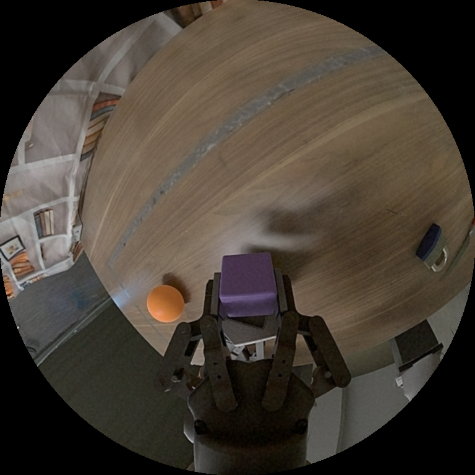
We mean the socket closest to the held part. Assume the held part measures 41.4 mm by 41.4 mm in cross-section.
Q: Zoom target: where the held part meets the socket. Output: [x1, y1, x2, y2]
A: [190, 250, 290, 350]
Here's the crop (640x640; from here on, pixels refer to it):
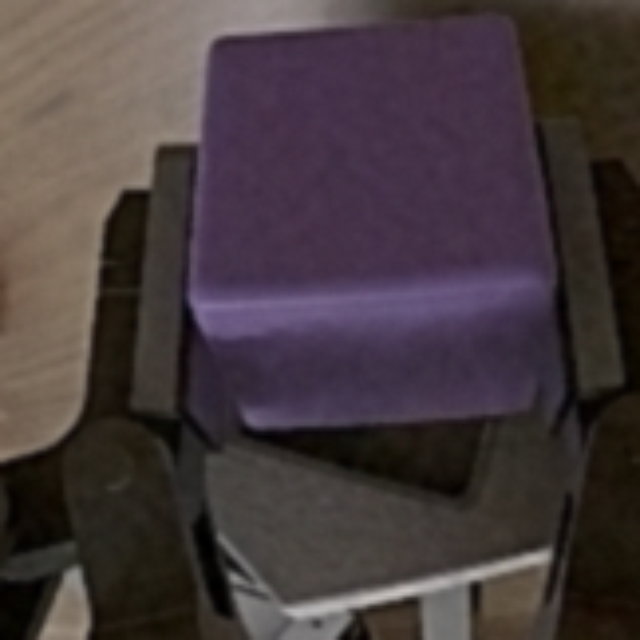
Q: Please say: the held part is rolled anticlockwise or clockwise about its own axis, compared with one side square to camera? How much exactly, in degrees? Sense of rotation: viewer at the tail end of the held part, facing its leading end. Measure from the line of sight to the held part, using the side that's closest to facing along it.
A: 4° clockwise
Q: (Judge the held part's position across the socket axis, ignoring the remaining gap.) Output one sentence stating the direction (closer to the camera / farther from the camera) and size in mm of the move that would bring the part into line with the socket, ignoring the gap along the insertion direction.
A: Move it 2.8 mm closer to the camera.
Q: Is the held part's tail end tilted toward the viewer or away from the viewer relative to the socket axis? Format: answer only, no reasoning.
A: away
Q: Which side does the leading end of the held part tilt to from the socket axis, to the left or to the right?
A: right
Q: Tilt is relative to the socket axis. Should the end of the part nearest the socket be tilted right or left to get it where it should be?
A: left
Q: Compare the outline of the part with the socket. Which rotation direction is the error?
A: Counterclockwise
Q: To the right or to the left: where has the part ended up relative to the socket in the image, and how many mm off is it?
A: To the right, 1.6 mm
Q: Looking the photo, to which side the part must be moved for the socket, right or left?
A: Left
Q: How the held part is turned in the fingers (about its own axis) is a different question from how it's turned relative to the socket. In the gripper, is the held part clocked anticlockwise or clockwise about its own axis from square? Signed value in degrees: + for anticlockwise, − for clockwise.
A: +1
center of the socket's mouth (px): [375, 345]
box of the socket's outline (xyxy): [207, 201, 533, 501]
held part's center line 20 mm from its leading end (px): [375, 234]
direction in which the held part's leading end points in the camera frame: [0.12, 0.74, 0.66]
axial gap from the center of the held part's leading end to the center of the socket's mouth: 12.9 mm
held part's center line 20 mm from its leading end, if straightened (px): [381, 251]
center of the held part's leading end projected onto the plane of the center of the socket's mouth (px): [384, 328]
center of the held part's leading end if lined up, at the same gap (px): [373, 319]
